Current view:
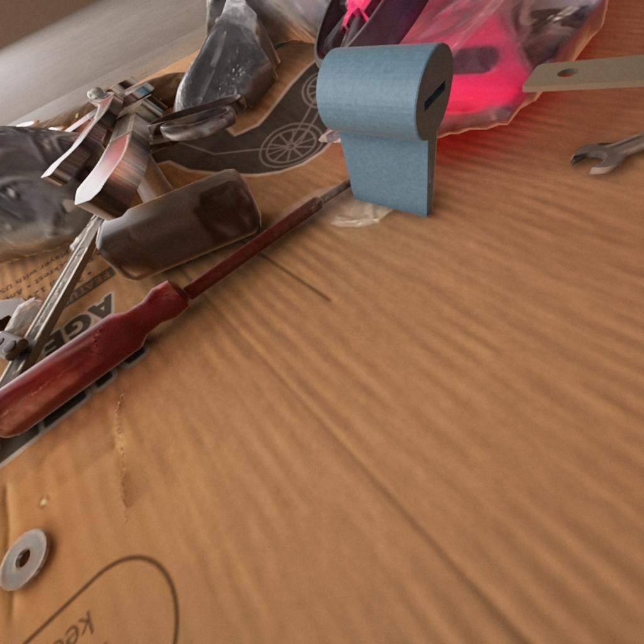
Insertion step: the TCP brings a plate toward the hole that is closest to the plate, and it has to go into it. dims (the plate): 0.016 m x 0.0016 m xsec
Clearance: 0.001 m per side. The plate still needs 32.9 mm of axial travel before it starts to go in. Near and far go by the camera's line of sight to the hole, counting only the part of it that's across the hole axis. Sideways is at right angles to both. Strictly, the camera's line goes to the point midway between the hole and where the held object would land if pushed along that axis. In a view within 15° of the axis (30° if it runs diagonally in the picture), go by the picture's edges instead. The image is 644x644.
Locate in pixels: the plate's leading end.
(529, 78)
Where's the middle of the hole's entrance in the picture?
(435, 95)
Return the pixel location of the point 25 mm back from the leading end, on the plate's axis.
(622, 71)
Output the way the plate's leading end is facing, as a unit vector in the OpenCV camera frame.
[-0.76, -0.35, 0.55]
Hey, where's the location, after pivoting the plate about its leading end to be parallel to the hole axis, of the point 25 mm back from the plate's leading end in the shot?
(619, 78)
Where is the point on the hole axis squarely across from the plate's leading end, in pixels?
(522, 98)
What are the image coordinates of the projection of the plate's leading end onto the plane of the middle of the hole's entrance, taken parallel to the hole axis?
(438, 77)
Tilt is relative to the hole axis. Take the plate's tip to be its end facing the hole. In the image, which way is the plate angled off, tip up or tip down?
Tip down
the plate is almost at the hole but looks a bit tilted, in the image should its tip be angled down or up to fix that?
its tip should be angled up.
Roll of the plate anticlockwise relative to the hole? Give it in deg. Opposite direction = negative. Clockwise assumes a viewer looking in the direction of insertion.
-0.2
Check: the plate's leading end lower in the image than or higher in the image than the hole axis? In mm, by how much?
Higher, 5.8 mm
